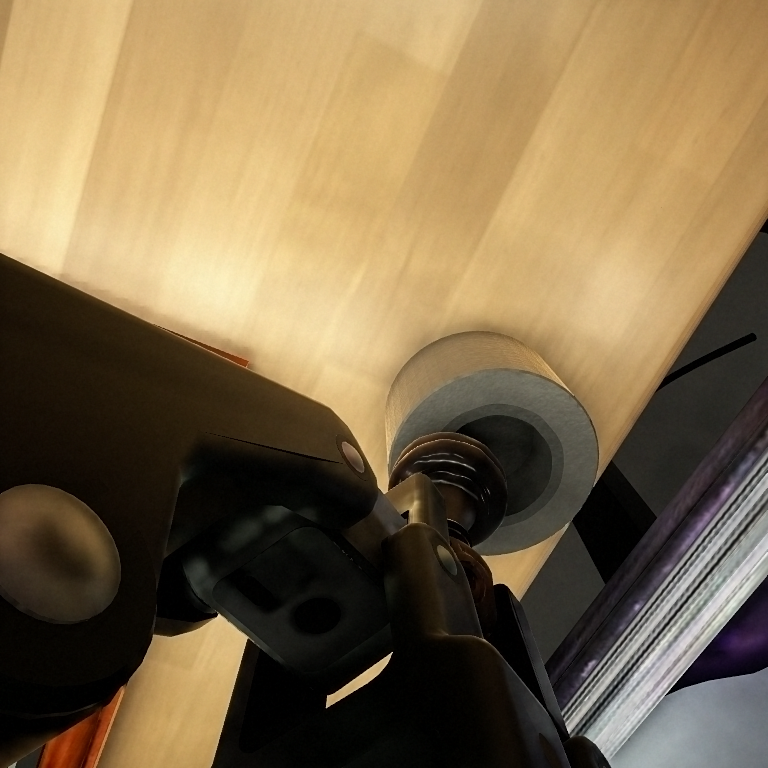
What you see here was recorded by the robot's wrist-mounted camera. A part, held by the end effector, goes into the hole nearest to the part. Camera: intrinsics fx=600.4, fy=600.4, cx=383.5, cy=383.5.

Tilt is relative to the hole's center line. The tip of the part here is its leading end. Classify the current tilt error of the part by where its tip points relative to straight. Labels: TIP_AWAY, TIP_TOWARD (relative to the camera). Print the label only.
TIP_AWAY

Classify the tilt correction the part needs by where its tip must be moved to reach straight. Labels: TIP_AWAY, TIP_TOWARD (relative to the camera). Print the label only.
TIP_TOWARD

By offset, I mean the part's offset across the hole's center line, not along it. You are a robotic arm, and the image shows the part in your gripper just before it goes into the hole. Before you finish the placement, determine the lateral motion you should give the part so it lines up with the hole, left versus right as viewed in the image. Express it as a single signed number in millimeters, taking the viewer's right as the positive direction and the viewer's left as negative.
+12.0 mm

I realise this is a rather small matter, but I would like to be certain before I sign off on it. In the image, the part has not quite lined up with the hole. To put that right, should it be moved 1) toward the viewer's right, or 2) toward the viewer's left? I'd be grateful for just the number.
1

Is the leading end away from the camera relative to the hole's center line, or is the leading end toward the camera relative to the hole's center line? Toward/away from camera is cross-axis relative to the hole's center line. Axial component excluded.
Toward

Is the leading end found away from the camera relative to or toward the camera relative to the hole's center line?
Toward

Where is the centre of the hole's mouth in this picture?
(494, 468)

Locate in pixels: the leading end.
(448, 482)

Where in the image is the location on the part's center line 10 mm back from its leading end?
(446, 502)

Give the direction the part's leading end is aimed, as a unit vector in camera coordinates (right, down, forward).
[0.15, -0.31, 0.94]

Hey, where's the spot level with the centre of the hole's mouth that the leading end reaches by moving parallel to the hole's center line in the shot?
(444, 465)

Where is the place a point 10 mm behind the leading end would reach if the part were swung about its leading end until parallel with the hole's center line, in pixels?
(453, 504)

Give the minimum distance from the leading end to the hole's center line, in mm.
13.1 mm
